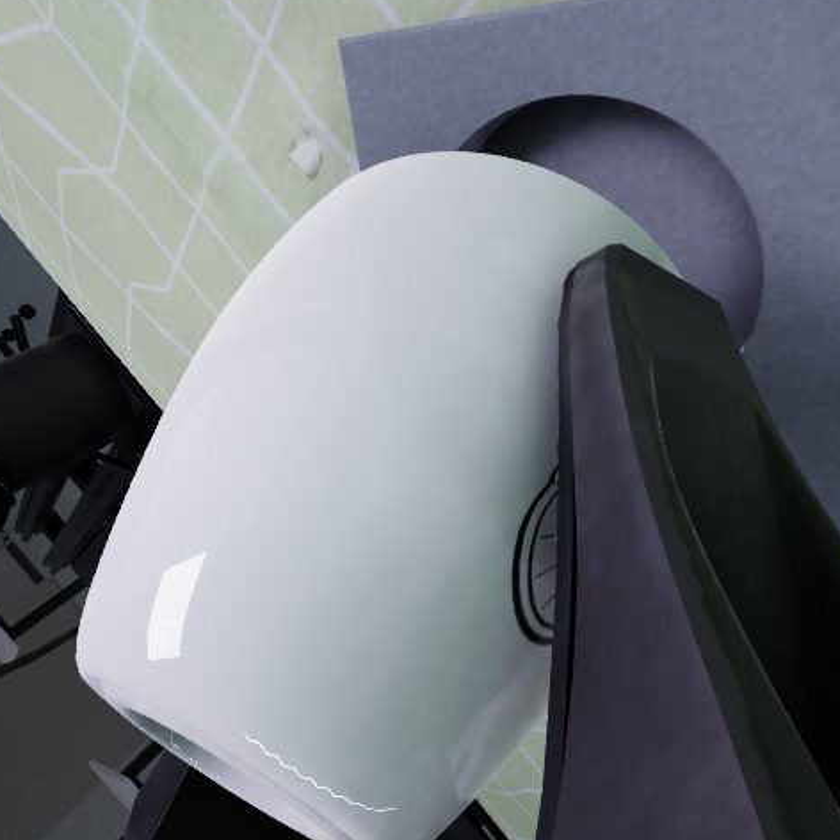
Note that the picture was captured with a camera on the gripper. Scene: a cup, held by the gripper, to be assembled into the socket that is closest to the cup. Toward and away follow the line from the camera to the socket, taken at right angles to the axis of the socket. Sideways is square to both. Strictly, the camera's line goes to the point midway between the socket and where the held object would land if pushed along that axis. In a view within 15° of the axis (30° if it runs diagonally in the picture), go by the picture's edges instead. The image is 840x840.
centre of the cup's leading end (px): (476, 357)
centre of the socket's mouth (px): (566, 283)
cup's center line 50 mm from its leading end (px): (340, 580)
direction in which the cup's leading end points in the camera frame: [0.44, -0.67, 0.59]
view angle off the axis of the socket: 31°
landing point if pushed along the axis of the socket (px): (567, 279)
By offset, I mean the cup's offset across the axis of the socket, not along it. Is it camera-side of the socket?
Yes.
